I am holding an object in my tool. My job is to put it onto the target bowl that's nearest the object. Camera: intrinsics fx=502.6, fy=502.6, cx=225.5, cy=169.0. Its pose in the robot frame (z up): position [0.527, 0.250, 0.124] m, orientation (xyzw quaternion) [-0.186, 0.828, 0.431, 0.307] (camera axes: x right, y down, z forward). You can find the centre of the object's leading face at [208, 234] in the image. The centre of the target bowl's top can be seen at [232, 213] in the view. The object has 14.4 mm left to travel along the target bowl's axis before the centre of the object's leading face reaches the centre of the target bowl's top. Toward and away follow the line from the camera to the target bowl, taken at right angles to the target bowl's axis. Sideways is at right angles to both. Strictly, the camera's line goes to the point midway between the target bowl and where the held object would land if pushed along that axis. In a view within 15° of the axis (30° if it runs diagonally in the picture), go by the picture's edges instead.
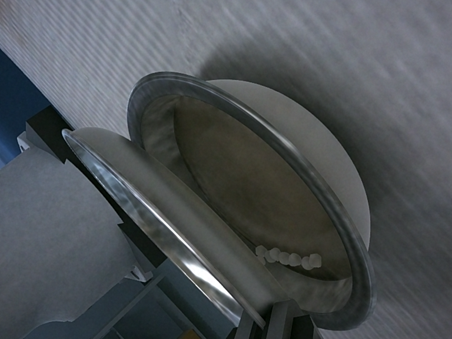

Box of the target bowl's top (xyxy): [125, 74, 373, 332]
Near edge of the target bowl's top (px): [296, 152]
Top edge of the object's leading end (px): [115, 138]
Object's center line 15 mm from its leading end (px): [182, 260]
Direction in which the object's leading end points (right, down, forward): [0.70, -0.67, 0.24]
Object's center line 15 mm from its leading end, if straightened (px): [183, 258]
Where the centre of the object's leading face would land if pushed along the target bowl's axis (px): [231, 212]
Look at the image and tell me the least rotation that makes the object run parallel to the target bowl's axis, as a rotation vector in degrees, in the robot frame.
[12, -3, 0]
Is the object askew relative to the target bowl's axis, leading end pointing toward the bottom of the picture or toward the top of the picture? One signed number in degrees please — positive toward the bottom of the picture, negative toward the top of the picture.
-1
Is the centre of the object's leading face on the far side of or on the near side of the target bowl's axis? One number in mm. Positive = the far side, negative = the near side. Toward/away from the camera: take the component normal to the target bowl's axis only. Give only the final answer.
0.1
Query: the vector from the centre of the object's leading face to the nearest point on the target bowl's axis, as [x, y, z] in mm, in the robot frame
[-0.6, 0.1, 0.0]
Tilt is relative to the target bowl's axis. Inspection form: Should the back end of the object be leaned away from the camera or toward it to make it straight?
The back end should be leaned 12° toward the camera.
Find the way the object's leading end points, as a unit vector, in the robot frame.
[-0.05, -0.21, -0.98]
